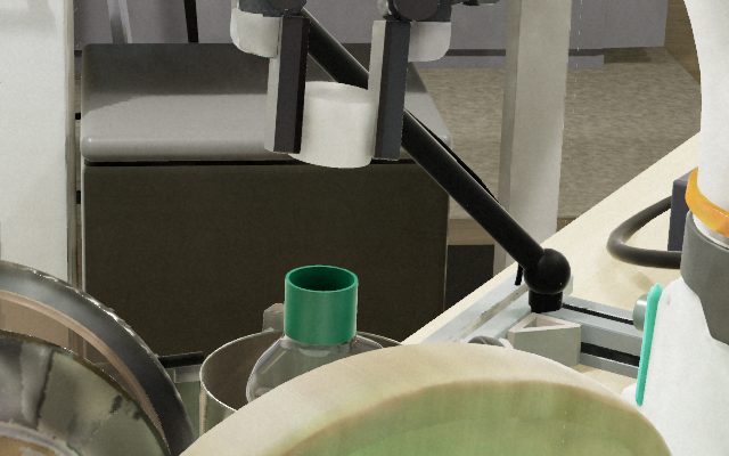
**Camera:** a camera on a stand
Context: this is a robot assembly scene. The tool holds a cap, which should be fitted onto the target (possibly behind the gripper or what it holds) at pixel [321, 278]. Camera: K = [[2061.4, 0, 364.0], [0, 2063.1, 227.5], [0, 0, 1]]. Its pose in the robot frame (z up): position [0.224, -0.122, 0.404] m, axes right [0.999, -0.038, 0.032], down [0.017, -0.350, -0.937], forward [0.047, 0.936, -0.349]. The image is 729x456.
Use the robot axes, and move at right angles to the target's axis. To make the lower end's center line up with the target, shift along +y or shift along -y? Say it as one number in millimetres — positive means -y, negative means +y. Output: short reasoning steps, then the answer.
Move right ≈ -0.9 mm, along [1.00, -0.03, 0.00]
Move farther from the camera ≈ -3.0 mm, along [0.03, 1.00, 0.00]
y: -0.9 × -0.03 + -3.0 × 1.0 = -3.0 mm
Answer: +3.0
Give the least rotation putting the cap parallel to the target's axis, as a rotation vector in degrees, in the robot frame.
[4, -6, 0]
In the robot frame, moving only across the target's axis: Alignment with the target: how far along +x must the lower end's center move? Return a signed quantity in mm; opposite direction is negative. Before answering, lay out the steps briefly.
Move right ≈ -0.9 mm, along [1.00, -0.03, 0.00]
Move farther from the camera ≈ -3.0 mm, along [0.03, 1.00, 0.00]
x: -0.9 × 1.0 + -3.0 × 0.03 = -1.0 mm
Answer: -1.0
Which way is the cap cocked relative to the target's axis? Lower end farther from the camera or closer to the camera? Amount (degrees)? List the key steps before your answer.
Lower end at (328, 155)
10 mm back along its center line: (333, 120)
If it were straight, that would be at (329, 120)
The difference has a component of 0.7 px farther from the camera
At about 1.11 px/mm, that's 0.7 / 1.11 = 0.6 mm
Its top leans asin(0.6 / 10) = 3° that way, so its lower end points closer to the camera
Answer: 3 degrees closer
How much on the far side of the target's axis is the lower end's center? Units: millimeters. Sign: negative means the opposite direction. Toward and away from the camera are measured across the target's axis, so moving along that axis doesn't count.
+3.0
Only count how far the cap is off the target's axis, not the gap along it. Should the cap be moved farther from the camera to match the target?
No
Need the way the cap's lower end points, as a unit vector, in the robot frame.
[-0.11, -0.06, -0.99]
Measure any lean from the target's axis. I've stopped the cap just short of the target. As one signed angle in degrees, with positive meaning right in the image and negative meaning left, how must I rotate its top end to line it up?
-6°
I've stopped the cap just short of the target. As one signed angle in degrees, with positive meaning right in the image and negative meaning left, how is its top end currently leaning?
6°
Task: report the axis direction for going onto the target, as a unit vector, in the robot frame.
[0.00, 0.00, -1.00]
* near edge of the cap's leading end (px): (328, 167)
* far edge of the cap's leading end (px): (328, 145)
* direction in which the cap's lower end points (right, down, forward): [-0.14, 0.95, 0.28]
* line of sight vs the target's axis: 68 degrees
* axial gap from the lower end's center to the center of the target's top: 34.8 mm
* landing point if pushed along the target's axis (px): (324, 274)
